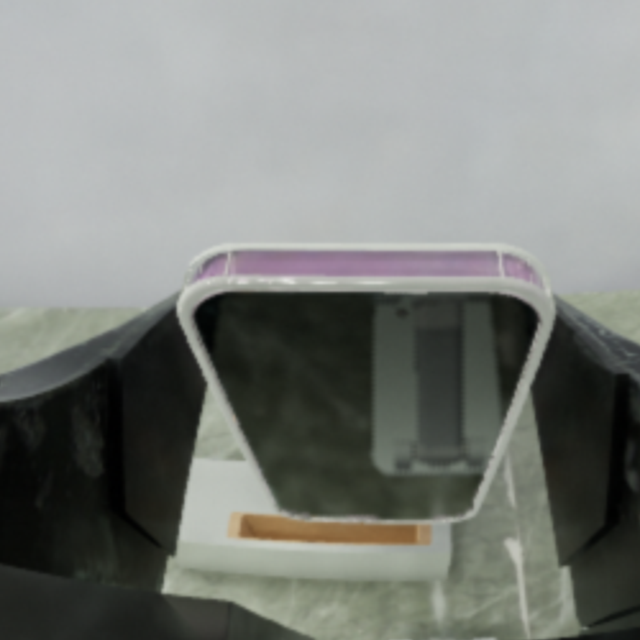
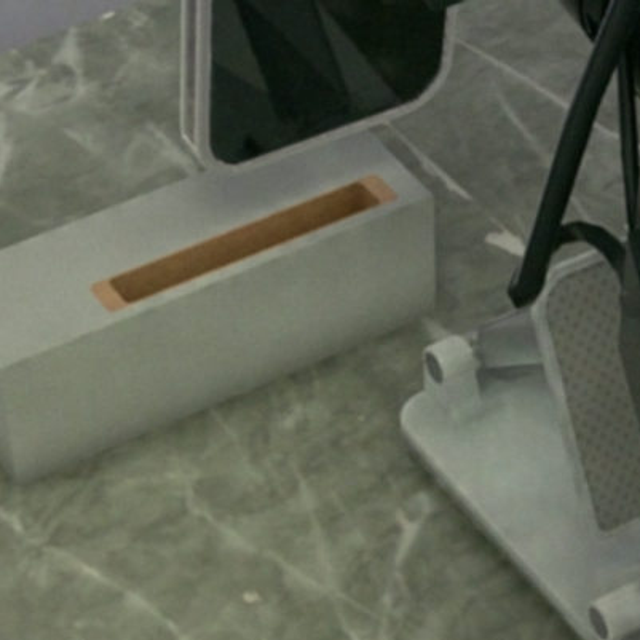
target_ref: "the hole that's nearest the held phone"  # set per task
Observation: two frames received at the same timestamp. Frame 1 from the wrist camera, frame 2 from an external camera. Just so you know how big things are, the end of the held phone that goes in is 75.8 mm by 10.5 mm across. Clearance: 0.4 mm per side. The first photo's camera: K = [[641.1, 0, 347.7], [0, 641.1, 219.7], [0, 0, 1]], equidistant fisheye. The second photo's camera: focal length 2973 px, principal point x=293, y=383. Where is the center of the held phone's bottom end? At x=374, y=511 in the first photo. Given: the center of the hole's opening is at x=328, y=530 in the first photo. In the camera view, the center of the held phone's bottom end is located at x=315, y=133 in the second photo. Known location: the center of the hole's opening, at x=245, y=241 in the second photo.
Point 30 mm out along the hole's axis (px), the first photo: x=319, y=503
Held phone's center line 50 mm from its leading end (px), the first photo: x=372, y=466
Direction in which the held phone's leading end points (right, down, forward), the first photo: [0.05, 0.68, 0.73]
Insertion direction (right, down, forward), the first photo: [0.08, 0.75, 0.65]
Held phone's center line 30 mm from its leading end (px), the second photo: x=320, y=44
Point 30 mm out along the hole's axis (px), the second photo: x=239, y=151
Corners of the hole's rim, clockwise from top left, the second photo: x=107, y=280, x=359, y=181, x=381, y=203, x=127, y=304
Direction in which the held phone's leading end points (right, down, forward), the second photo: [-0.04, 0.69, 0.72]
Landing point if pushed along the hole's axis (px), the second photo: x=320, y=219
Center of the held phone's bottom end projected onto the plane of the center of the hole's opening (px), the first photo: x=377, y=536

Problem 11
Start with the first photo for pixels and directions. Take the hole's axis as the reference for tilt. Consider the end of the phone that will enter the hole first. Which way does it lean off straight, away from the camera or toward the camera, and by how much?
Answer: Away from the camera, 6.1°

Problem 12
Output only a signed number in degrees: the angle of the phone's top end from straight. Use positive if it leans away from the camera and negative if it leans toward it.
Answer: -6.1

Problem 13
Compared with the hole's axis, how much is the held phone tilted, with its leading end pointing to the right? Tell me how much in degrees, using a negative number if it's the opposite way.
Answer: -0.5

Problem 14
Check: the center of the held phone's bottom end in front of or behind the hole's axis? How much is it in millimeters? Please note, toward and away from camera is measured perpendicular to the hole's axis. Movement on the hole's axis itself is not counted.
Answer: In front, 7 mm

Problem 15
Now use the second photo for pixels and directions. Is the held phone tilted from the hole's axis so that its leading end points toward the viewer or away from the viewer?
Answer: Away

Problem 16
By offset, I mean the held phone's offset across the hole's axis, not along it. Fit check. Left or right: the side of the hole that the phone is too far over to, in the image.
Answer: Right

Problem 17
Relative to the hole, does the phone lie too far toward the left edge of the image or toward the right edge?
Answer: It lies too far toward the right edge.
